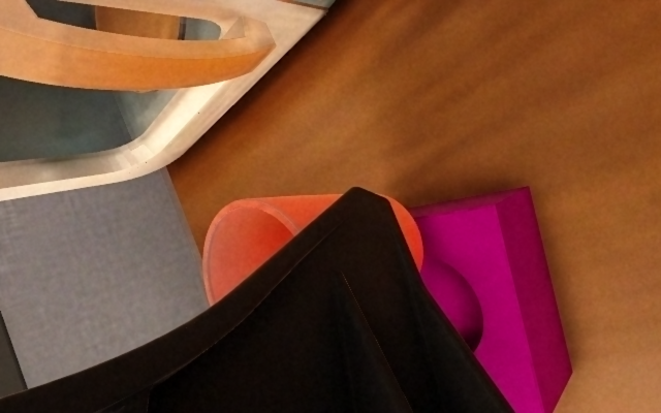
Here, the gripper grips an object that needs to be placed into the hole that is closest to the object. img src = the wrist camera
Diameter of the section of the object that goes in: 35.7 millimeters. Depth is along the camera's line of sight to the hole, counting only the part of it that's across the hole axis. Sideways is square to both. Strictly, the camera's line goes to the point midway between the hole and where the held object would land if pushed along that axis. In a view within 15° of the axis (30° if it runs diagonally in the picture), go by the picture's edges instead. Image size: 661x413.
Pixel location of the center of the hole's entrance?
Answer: (427, 310)

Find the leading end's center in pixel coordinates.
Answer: (380, 244)

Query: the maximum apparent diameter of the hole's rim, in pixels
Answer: 120

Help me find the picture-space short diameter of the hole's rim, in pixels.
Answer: 92

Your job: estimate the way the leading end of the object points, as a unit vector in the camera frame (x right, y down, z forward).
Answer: [0.64, -0.16, 0.75]

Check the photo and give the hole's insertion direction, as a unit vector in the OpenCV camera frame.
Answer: [0.63, -0.20, 0.75]

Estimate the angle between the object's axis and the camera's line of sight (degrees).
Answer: 37

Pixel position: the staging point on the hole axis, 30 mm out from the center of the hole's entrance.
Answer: (375, 350)

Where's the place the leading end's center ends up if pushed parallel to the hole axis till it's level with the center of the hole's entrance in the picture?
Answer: (391, 238)

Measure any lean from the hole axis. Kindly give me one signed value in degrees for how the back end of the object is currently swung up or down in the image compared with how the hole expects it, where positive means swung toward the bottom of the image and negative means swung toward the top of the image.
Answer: -2°

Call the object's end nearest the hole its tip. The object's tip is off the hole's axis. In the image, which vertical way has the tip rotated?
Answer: Down
